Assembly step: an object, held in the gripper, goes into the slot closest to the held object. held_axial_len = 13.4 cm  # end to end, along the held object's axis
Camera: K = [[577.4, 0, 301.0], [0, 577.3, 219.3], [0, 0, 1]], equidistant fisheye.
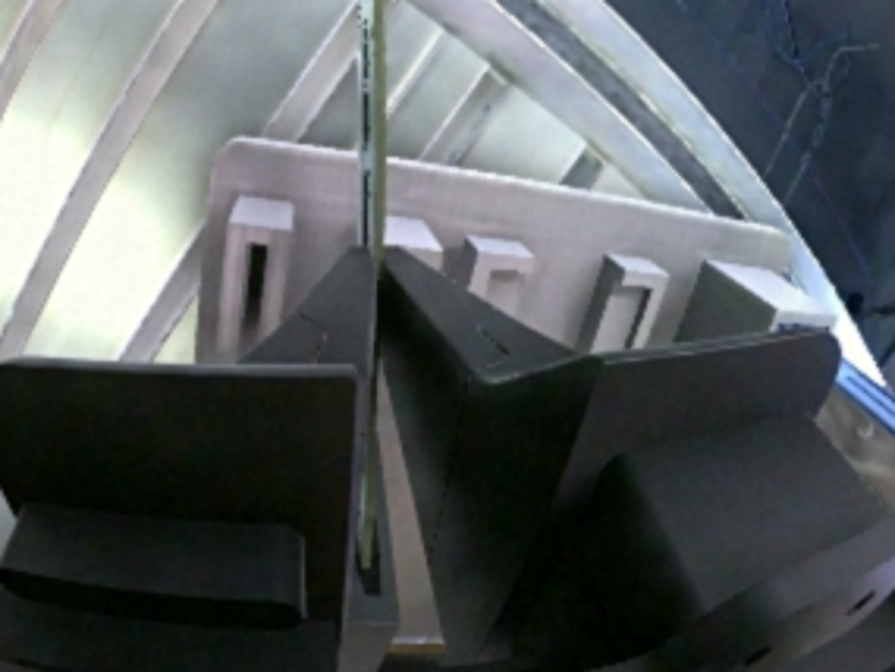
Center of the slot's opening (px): (366, 544)
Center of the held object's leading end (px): (361, 525)
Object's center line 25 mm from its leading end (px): (365, 446)
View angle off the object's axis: 47°
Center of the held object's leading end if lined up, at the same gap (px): (373, 526)
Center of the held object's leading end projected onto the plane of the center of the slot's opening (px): (355, 543)
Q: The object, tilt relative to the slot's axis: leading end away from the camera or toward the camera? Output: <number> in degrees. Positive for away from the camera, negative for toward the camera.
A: -2
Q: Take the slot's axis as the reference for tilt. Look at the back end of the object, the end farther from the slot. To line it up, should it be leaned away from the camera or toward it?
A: Toward it
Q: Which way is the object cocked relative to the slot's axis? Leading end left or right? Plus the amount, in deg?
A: 10° right
